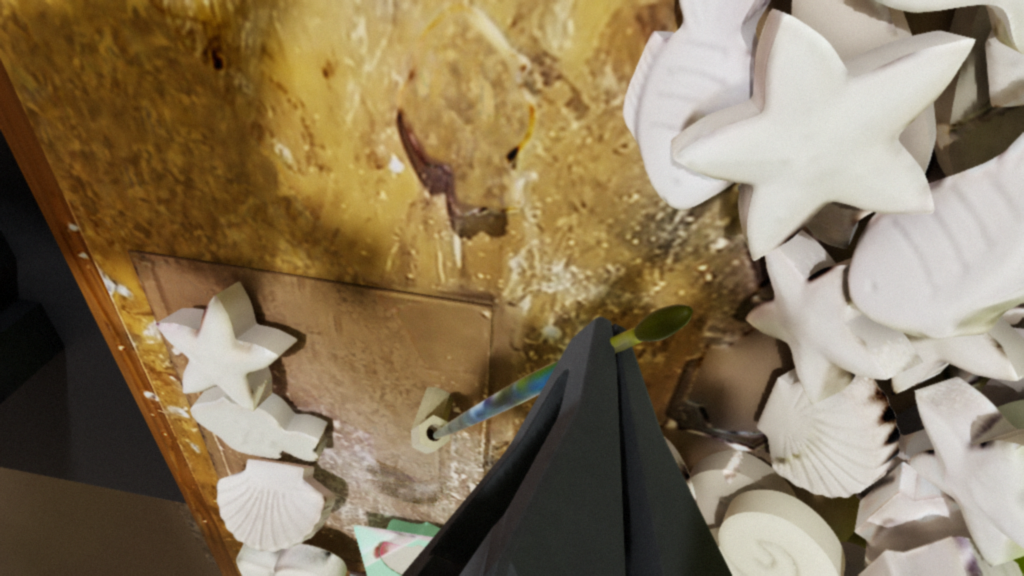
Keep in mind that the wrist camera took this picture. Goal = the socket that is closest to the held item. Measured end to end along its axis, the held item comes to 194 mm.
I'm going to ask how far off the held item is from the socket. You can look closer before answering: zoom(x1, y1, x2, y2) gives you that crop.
zoom(380, 380, 480, 480)
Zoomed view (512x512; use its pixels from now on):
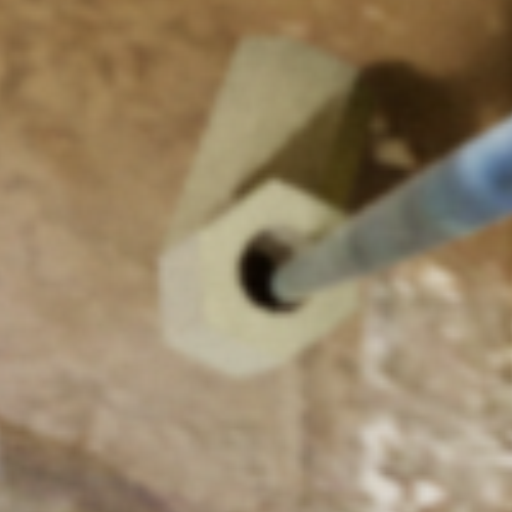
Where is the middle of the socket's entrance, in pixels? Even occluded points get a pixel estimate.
[280, 269]
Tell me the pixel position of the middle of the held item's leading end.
[289, 283]
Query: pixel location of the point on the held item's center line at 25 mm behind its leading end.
[360, 247]
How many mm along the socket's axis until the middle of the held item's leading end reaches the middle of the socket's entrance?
Unclear from nearly end-on: probably 0 to 27 mm. A look from the side would help.
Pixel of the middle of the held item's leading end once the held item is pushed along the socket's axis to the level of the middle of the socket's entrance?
[285, 285]
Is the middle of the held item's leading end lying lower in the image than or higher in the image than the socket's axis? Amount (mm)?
1.5 mm lower
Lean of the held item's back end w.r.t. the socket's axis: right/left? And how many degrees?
5° right
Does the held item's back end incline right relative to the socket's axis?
yes
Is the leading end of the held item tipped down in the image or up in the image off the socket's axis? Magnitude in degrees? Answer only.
3° down
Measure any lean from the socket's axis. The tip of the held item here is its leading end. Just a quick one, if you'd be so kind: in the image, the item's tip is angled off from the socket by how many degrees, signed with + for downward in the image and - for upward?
+3°
